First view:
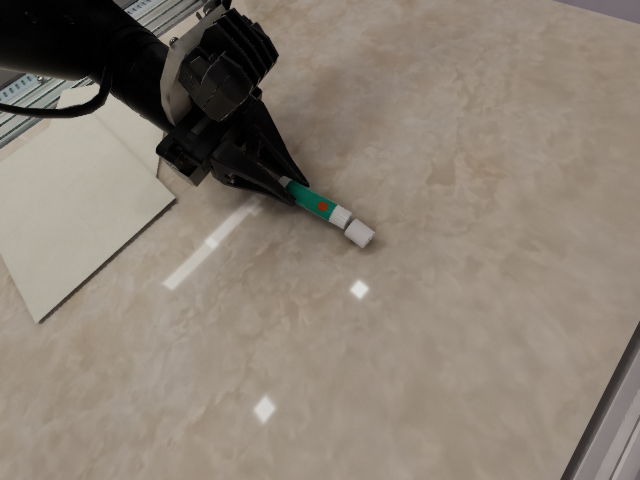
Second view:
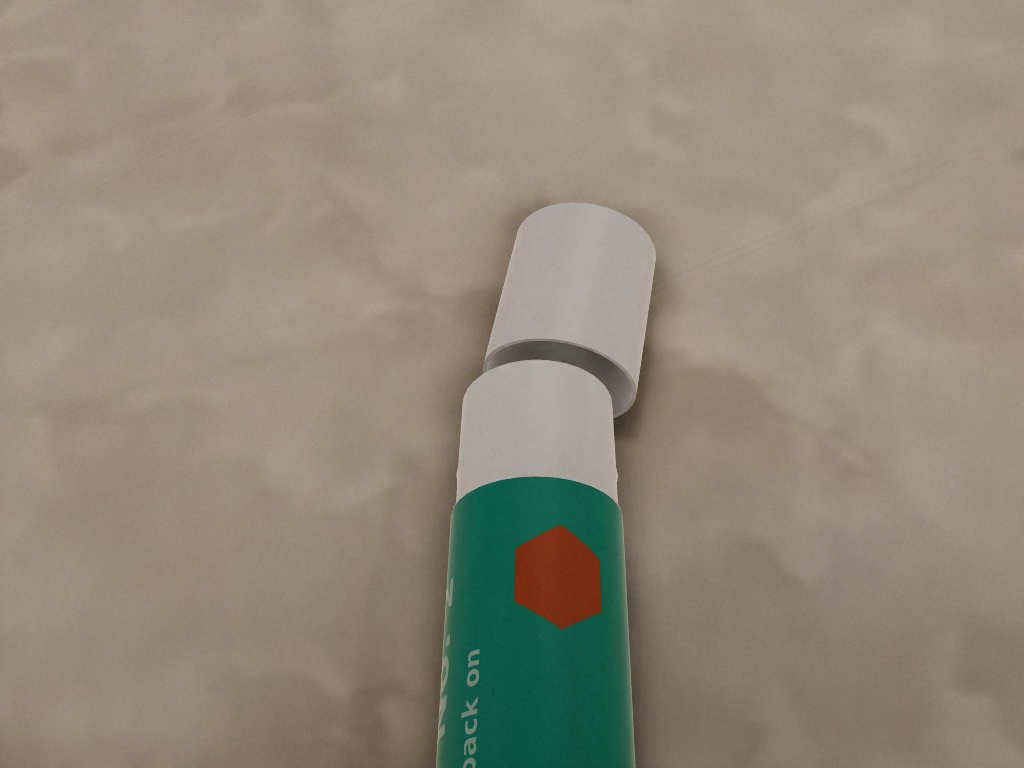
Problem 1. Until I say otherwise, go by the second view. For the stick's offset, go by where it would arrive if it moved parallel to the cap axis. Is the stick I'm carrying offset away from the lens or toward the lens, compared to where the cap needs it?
It's offset toward the lens.
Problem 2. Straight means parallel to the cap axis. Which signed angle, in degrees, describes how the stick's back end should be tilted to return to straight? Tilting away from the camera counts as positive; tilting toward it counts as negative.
+6°
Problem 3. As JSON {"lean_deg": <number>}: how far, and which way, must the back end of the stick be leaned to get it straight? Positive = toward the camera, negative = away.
{"lean_deg": -6}
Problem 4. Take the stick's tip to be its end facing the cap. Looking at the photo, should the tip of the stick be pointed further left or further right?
It should be pointed further right.
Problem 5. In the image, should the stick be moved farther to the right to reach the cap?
Yes
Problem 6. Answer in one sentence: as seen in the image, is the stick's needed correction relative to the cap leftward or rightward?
Its needed correction is rightward.
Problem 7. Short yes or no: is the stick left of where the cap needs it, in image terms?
Yes
